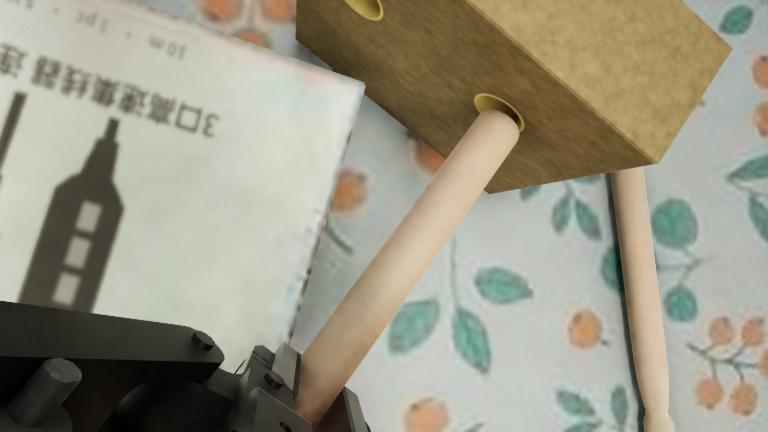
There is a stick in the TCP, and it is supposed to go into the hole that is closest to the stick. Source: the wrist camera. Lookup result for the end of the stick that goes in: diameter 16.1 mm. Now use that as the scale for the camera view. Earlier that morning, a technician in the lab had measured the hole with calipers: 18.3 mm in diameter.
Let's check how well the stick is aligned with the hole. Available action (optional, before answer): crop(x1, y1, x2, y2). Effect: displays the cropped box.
crop(400, 80, 570, 250)
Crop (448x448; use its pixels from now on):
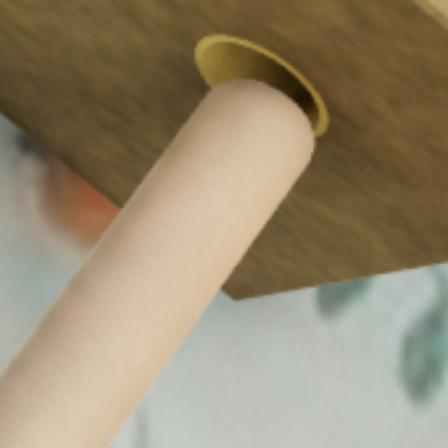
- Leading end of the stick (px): (274, 104)
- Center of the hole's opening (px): (260, 88)
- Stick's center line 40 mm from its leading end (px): (106, 337)
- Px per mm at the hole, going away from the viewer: 3.3
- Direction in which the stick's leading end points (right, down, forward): [0.59, -0.78, 0.21]
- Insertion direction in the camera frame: [0.59, -0.80, 0.14]
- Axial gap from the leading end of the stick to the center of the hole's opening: 1.8 mm
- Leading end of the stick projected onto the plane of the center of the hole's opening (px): (282, 94)
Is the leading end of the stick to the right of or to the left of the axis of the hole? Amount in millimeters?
Right, 2.9 mm
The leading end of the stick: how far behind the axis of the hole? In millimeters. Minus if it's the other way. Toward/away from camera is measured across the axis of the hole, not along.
-2.3
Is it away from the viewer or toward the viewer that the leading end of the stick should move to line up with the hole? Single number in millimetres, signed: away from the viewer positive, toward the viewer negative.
2.3
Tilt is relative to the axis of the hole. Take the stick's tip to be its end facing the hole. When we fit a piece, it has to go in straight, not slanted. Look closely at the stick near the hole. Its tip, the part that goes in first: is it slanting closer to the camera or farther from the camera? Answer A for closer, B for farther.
B
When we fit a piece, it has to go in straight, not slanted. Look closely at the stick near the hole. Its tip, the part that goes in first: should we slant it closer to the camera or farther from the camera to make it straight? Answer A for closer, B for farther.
A
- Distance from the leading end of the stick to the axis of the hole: 3.7 mm
